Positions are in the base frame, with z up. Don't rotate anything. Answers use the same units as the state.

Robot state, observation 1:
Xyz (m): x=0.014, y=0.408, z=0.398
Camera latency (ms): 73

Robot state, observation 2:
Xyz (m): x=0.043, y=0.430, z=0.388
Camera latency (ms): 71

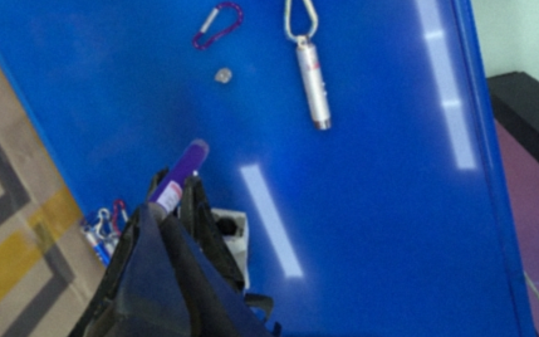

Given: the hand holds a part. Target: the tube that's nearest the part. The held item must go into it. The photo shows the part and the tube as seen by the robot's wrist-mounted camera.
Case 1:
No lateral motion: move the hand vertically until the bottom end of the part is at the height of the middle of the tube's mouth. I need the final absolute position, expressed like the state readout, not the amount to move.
x=0.043, y=0.430, z=0.386

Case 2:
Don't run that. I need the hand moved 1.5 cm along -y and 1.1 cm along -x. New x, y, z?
x=0.032, y=0.415, z=0.388
